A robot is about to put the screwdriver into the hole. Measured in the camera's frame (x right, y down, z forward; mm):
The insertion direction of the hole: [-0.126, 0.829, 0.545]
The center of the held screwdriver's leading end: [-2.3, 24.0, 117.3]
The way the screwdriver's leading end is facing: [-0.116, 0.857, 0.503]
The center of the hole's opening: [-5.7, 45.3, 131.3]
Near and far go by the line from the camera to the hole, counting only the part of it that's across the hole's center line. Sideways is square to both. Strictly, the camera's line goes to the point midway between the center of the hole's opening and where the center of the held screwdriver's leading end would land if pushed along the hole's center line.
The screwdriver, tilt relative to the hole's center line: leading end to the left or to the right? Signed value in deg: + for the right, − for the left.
1

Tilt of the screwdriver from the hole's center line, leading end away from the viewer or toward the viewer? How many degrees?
Toward, 3°

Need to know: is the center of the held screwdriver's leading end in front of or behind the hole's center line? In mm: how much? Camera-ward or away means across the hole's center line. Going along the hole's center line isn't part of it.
0.0 mm
